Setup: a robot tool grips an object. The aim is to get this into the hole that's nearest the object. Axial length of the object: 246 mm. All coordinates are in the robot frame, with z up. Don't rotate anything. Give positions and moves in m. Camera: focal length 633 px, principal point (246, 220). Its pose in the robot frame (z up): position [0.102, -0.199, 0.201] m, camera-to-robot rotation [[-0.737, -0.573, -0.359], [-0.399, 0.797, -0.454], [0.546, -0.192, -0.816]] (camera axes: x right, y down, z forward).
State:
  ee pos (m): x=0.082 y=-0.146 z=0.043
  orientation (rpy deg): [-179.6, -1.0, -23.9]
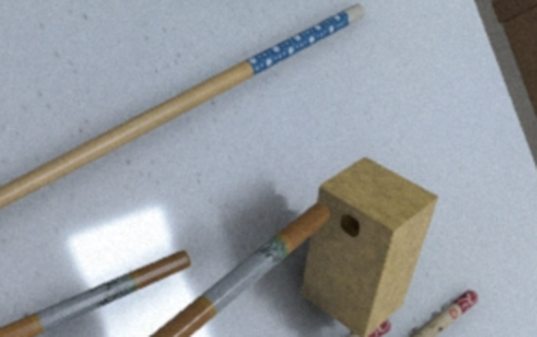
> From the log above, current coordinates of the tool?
x=0.082 y=-0.146 z=0.043

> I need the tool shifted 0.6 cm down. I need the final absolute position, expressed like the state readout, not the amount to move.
x=0.082 y=-0.146 z=0.037
